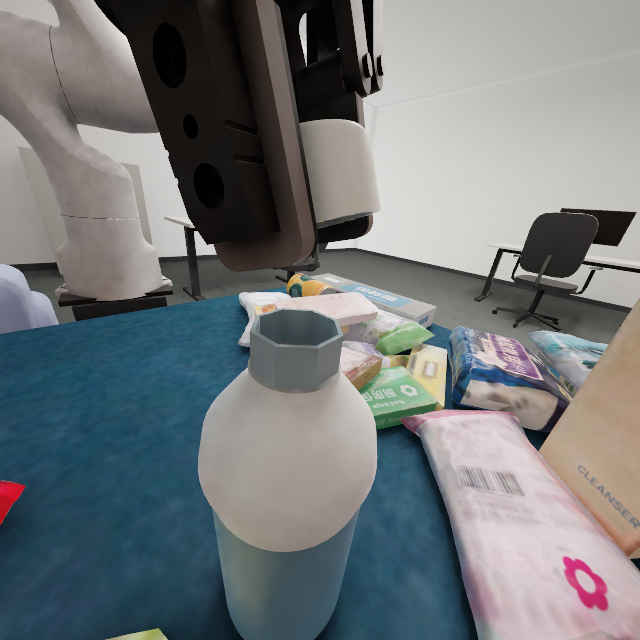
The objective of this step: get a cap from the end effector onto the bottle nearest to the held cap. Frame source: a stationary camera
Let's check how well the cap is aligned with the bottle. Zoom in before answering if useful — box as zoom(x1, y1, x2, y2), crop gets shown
zoom(200, 150, 450, 400)
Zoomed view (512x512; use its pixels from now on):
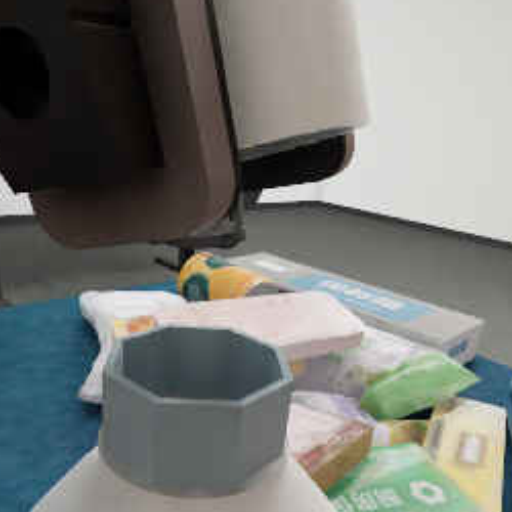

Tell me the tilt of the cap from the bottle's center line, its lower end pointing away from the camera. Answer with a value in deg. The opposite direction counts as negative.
-7

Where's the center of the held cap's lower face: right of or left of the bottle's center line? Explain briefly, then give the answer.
Lower end at (233, 158), bottle at (200, 358)
Gap along the axis ≈ 30.2 mm
Pushed straight on, it lands at (217, 362)
Its miss has a component of 17.3 px right
Scale that way ≈ 6.36 px/mm
Offset = 17.3 / 6.36 = 2.7 mm
Final answer: Right

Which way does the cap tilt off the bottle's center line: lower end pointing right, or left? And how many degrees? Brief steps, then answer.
Lower end at (233, 158)
10 mm back along its center line: (214, 76)
If it were straight, that would be at (239, 73)
The difference has a component of 24.7 px left
At about 7.99 px/mm, that's 24.7 / 7.99 = 3.1 mm
Its top leans asin(3.1 / 10) = 18° that way, so its lower end points right
Final answer: Right, 18°

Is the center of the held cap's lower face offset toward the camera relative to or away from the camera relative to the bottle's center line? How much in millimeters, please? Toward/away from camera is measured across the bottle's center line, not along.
Toward, 1.0 mm
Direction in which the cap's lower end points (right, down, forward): [0.22, 0.93, 0.30]
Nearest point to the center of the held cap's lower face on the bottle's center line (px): (212, 155)
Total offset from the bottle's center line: 2.9 mm
